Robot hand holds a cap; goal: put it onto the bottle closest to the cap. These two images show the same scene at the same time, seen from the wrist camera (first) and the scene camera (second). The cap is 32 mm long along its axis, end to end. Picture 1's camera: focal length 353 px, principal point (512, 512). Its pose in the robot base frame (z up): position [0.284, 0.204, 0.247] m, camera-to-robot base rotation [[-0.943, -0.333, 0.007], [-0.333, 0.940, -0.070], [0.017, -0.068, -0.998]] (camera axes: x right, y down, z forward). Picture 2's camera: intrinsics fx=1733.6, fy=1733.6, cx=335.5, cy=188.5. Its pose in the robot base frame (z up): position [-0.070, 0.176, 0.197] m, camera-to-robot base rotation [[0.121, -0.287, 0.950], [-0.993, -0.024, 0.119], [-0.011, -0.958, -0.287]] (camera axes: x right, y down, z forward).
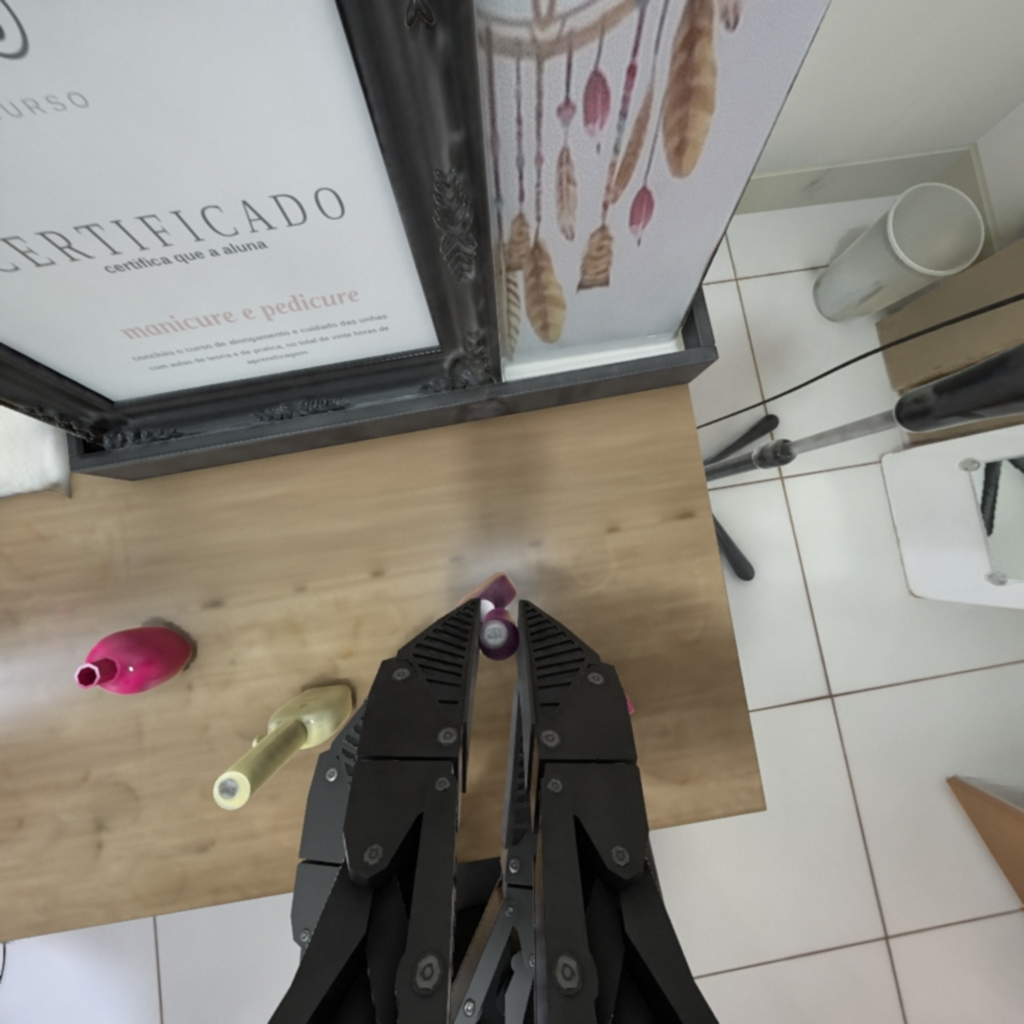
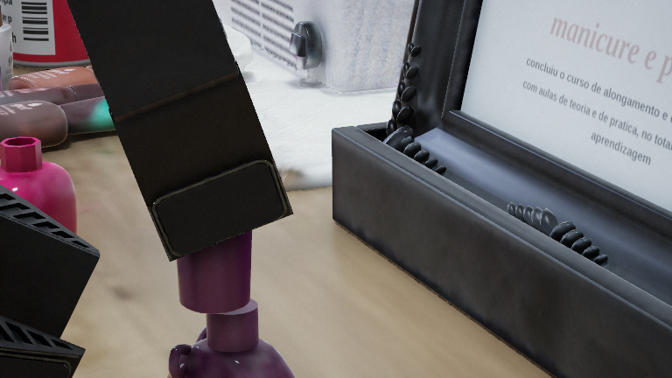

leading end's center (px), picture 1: (498, 622)
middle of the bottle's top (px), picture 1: (483, 611)
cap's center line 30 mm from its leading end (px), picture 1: (498, 639)
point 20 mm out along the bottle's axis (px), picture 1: (480, 620)
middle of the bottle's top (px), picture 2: (231, 305)
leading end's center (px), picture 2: (214, 301)
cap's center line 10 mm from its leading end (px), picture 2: (214, 258)
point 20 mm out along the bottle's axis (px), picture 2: (229, 218)
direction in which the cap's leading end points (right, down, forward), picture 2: [-0.01, 0.95, 0.31]
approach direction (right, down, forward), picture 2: [0.01, 0.96, 0.29]
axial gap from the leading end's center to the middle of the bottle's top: 4 mm
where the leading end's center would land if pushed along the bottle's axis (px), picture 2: (215, 319)
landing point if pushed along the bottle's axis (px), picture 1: (498, 620)
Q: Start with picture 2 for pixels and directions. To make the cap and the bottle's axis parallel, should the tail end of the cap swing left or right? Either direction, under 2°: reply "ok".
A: ok
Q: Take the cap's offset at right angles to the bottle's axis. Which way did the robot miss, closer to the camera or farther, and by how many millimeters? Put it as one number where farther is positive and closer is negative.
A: -8 mm
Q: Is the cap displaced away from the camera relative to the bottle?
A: No
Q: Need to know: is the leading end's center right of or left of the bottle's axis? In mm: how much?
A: left, 4 mm
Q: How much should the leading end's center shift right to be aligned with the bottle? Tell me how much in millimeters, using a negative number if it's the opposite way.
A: 4
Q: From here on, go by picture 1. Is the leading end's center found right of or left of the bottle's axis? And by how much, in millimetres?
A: right, 8 mm
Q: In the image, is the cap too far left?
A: No
